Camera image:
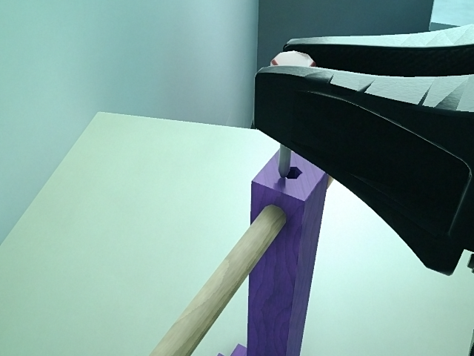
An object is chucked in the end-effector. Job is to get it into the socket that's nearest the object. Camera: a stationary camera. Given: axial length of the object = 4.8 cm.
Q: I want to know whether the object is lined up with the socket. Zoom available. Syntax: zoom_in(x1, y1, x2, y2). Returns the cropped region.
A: zoom_in(230, 120, 330, 220)
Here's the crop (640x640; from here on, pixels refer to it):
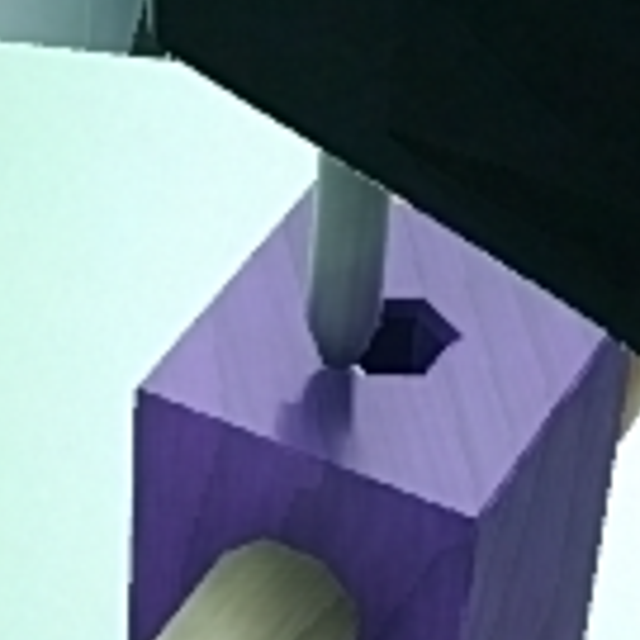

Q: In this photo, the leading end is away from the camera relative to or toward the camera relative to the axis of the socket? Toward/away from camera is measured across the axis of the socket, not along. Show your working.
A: Leading end at (338, 360), socket at (393, 336)
Gap along the axis ≈ 0.5 mm
Pushed straight in, it lands at (338, 366)
Its miss has a component of 34.9 px toward the camera
Scale that way ≈ 11.06 px/mm
Offset = 34.9 / 11.06 = 3.2 mm
Answer: Toward

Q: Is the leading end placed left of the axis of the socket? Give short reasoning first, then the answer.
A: Leading end at (338, 360), socket at (393, 336)
Gap along the axis ≈ 0.5 mm
Pushed straight in, it lands at (338, 366)
Its miss has a component of 52.0 px left
Scale that way ≈ 17.11 px/mm
Offset = 52.0 / 17.11 = 3.0 mm
Answer: Yes

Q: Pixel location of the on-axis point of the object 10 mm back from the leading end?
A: (350, 227)

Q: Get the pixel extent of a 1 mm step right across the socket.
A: 17.0

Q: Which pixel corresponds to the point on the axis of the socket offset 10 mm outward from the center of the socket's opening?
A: (406, 203)

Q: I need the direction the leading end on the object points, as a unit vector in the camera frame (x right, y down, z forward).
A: [-0.01, 0.75, 0.66]
